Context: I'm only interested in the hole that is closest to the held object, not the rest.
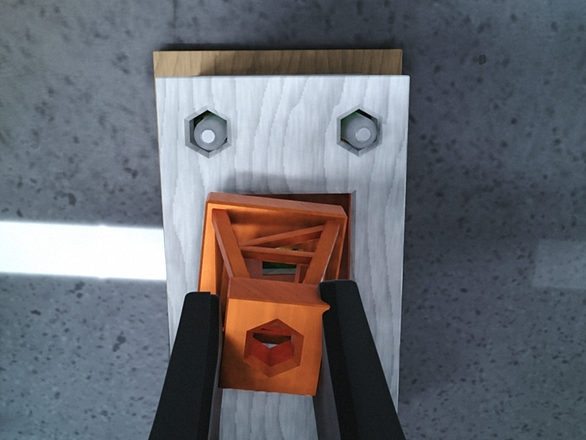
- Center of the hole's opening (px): (285, 259)
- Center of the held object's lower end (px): (268, 261)
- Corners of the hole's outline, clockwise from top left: (214, 193), (354, 191), (351, 321), (219, 324)
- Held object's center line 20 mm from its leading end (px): (270, 296)
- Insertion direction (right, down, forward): [-0.04, -0.23, 0.97]
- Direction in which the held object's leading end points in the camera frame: [-0.06, -0.29, 0.95]
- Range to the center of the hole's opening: 15.0 cm
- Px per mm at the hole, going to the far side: 4.1
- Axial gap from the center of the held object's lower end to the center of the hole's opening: 4.5 mm
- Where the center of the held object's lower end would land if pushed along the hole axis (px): (268, 255)
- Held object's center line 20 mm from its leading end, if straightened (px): (268, 291)

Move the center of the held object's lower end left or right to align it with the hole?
Right

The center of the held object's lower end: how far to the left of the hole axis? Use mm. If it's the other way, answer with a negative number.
+3.9

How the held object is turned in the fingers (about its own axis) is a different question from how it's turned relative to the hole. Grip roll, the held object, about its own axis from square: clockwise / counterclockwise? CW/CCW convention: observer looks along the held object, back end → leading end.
Clockwise

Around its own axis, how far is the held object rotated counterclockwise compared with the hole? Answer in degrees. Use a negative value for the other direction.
-7

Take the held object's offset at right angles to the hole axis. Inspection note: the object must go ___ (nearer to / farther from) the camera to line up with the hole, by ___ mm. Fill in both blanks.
Farther from, 1.2 mm

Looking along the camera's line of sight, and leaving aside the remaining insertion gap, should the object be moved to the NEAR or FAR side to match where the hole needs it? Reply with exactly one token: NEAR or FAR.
FAR

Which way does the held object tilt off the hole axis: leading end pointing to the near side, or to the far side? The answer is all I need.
Near side

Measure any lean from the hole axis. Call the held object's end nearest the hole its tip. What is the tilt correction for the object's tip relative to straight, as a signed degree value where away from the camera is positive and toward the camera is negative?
+3°

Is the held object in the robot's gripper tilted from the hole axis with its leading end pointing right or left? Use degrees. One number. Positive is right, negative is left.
-1
